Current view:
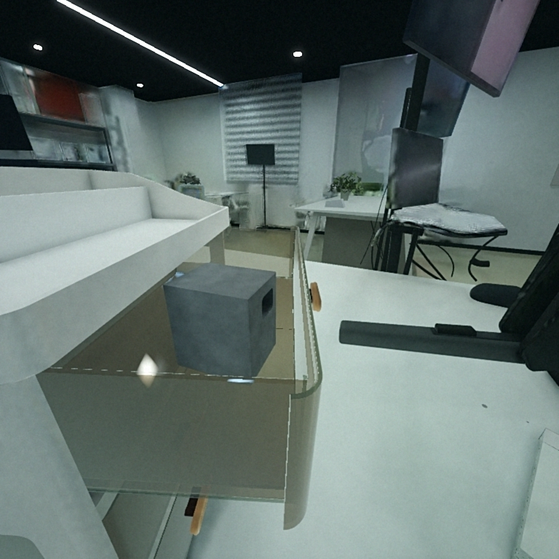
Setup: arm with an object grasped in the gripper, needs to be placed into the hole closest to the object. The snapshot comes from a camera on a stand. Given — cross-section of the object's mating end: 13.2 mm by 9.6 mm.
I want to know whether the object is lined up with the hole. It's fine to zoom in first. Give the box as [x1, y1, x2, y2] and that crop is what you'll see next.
[250, 210, 460, 420]
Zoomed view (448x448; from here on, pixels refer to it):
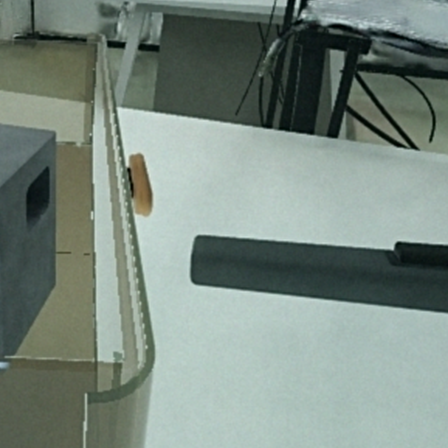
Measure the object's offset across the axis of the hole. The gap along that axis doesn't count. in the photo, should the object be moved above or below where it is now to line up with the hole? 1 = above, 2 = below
1
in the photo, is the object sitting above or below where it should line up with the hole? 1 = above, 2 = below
2
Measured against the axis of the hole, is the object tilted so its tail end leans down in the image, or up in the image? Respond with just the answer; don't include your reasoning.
up
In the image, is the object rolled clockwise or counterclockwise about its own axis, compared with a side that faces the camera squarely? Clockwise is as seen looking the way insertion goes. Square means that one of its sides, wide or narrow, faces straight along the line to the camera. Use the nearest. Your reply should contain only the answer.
counterclockwise
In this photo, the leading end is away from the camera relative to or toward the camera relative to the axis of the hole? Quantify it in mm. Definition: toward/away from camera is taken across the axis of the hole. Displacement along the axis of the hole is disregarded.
away, 4.7 mm
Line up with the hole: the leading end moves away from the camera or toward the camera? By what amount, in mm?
toward, 4.7 mm
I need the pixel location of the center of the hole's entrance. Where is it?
(38,198)
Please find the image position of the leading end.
(190,258)
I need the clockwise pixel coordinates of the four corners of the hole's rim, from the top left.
(49,163), (49,206), (26,236), (25,189)
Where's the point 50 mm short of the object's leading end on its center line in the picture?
(415,280)
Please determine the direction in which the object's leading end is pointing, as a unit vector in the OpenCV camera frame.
[-0.96, -0.04, 0.28]
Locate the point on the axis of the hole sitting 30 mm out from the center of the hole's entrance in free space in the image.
(147,217)
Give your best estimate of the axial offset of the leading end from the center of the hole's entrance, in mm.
41.8 mm
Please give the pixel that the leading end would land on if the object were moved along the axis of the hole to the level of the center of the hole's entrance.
(38,229)
